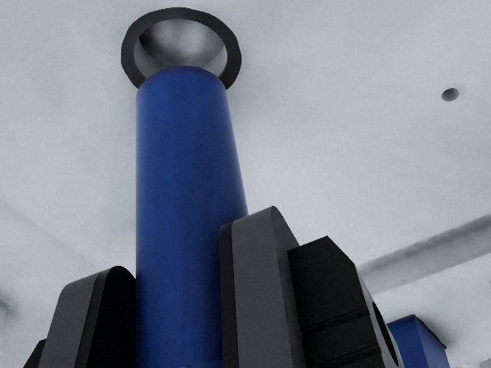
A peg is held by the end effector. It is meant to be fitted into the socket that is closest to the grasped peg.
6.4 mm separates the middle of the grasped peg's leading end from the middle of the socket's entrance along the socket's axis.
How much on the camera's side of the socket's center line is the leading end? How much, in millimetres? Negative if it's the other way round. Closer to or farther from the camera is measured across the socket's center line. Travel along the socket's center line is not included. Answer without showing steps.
-4.1

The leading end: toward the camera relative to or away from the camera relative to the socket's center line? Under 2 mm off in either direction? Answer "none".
Away

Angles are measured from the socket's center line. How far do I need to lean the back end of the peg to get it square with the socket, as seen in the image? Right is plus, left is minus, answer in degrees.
-7°

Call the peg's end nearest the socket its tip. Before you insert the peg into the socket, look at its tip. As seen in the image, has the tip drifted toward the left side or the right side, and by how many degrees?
The left side, 7 degrees

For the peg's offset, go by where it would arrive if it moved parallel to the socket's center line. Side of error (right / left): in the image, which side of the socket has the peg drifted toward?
Right

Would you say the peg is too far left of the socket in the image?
No

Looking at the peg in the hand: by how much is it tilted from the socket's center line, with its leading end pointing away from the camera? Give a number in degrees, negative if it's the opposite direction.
-1
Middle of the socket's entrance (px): (180, 58)
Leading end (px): (181, 99)
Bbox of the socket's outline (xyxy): [133, 18, 226, 94]
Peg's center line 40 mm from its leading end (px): (202, 316)
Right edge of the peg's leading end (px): (226, 98)
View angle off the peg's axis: 43 degrees
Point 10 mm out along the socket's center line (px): (177, 94)
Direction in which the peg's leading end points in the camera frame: [-0.13, -0.62, 0.78]
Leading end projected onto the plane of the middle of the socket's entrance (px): (183, 76)
